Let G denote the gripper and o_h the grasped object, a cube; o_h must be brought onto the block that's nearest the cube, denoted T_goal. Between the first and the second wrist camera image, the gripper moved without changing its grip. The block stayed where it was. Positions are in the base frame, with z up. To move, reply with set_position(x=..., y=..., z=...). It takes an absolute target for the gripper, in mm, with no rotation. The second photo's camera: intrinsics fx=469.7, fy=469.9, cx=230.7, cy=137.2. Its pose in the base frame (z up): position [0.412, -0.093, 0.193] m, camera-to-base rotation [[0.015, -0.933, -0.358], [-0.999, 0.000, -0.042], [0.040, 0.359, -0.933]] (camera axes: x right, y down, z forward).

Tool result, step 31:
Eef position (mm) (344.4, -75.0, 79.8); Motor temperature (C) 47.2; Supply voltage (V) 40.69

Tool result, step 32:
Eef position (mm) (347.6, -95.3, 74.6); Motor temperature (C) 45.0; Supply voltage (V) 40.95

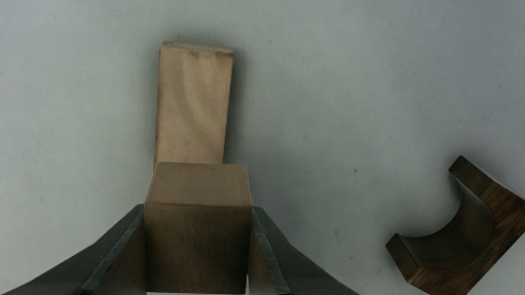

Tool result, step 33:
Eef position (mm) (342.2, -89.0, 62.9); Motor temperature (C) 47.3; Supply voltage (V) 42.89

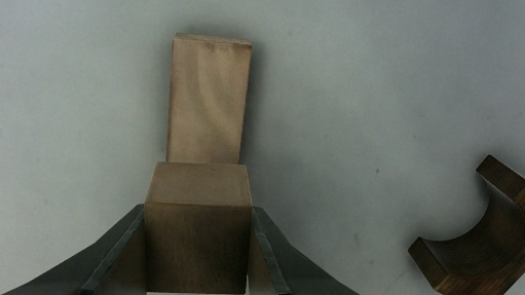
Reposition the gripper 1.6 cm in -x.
set_position(x=326.2, y=-89.0, z=62.9)
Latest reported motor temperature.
47.3 C
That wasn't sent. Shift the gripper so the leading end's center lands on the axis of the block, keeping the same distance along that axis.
set_position(x=347.3, y=-89.6, z=62.9)
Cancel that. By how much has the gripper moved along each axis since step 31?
(-2.2, -14.0, -16.9)
